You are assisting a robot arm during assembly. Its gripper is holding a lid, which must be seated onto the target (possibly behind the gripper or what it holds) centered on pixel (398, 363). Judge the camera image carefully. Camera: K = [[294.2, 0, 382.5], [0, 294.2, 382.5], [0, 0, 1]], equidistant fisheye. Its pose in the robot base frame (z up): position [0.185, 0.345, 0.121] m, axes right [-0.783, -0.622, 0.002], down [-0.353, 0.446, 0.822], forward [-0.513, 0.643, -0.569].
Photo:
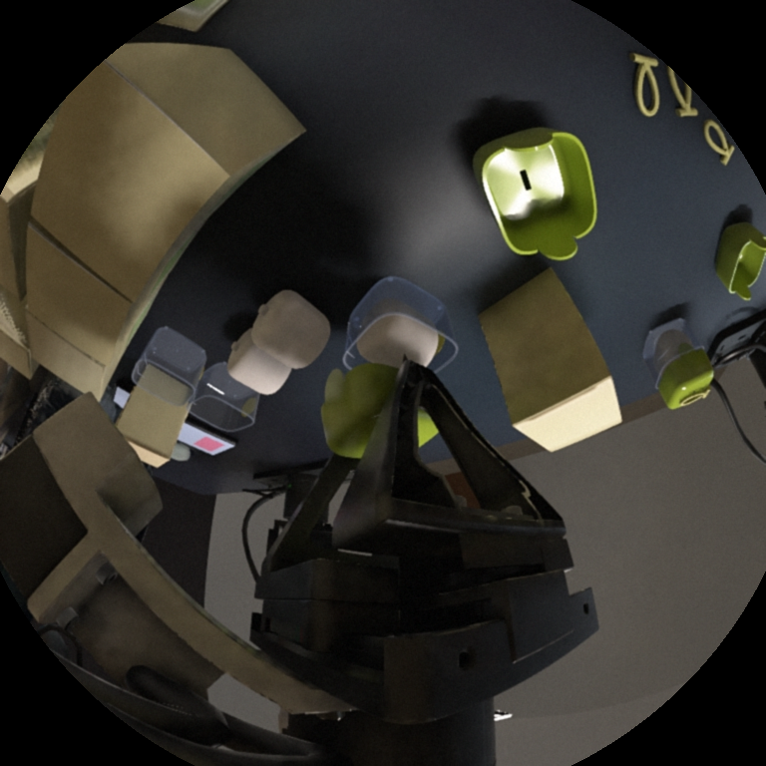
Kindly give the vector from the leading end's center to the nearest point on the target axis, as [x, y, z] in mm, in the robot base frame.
[-4.9, -11.3, 0.0]
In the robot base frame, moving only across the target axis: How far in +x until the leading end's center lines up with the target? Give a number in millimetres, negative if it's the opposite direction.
-5
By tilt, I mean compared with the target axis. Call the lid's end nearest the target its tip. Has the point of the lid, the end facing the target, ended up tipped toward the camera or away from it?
Away from it
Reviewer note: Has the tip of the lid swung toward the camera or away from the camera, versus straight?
The tip has swung 3° away from the camera.
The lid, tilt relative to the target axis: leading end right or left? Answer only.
Left
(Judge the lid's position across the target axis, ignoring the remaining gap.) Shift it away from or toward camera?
Toward
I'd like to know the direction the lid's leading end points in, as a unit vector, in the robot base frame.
[0.13, 0.17, -0.98]
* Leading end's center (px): (374, 383)
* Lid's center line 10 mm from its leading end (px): (378, 401)
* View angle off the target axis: 52 degrees
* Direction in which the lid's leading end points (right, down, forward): [-0.20, -0.77, 0.60]
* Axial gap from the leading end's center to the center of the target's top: 7 mm
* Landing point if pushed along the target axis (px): (374, 371)
